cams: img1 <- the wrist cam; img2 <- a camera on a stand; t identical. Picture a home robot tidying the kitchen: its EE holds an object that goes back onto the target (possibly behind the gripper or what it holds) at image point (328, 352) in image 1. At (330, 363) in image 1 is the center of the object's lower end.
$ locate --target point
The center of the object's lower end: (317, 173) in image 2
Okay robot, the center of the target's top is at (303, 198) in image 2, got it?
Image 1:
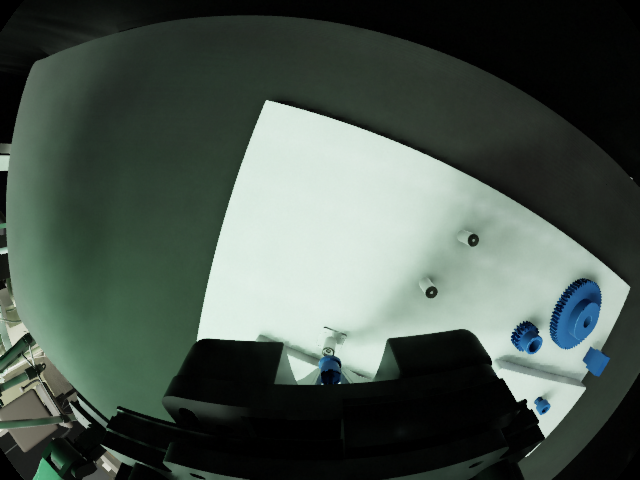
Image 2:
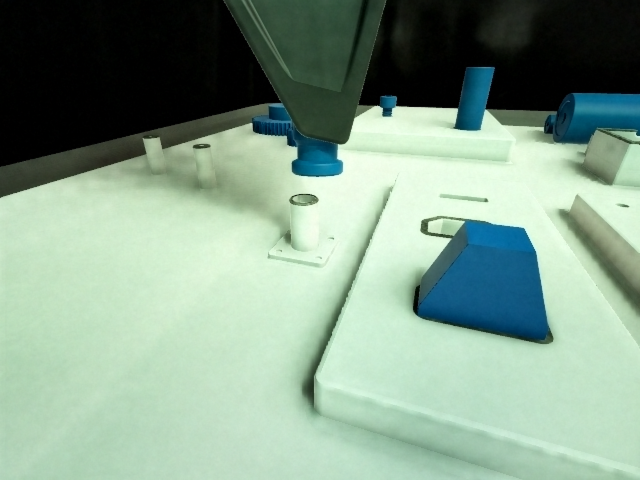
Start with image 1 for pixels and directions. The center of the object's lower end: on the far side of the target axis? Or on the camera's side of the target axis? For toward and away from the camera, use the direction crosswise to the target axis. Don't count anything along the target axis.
Far side
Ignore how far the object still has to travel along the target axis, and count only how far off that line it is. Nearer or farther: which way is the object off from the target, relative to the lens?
Farther
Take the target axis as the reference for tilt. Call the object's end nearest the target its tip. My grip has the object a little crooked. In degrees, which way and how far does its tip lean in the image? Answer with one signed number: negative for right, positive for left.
7.7°
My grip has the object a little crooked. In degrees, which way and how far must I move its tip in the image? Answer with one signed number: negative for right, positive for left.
-7.7°
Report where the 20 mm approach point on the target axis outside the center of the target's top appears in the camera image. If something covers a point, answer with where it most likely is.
(323, 370)
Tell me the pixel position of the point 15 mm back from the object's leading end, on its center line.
(330, 378)
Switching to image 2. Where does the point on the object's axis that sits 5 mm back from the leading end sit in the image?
(317, 154)
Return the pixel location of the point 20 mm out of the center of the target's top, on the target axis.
(302, 124)
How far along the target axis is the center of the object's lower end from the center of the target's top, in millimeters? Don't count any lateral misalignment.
6.6 mm
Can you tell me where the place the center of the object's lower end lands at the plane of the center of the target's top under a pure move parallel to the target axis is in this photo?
(317, 195)
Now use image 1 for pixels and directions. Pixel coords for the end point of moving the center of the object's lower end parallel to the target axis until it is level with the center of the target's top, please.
(331, 357)
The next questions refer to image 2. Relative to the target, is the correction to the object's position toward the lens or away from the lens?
Toward the lens
